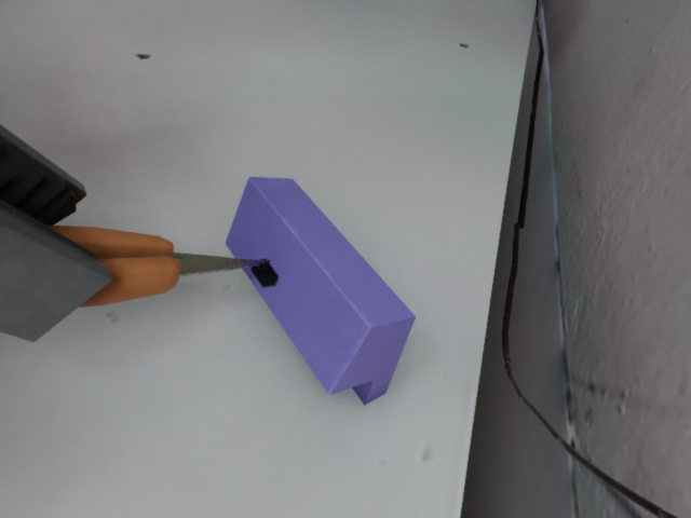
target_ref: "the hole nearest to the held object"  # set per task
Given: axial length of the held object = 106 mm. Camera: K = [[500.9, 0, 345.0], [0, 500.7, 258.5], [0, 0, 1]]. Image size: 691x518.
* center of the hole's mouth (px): (264, 273)
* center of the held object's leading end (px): (269, 262)
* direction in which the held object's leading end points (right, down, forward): [0.78, -0.01, 0.62]
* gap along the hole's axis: 1.7 mm
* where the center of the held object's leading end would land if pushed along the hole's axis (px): (274, 262)
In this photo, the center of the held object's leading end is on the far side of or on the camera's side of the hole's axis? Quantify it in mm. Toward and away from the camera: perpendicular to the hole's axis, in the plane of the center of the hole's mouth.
camera's side, 5.6 mm
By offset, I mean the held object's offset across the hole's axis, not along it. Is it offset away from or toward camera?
Toward
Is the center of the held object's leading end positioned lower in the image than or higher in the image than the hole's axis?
higher
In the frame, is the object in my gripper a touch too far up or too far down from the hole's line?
up
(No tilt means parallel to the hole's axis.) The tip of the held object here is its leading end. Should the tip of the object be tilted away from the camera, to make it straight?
Yes
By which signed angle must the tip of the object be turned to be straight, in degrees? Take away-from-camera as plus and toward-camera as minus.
+4°
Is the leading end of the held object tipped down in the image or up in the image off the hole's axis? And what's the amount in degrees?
down, 4°
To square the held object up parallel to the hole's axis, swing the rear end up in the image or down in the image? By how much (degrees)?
down, 4°
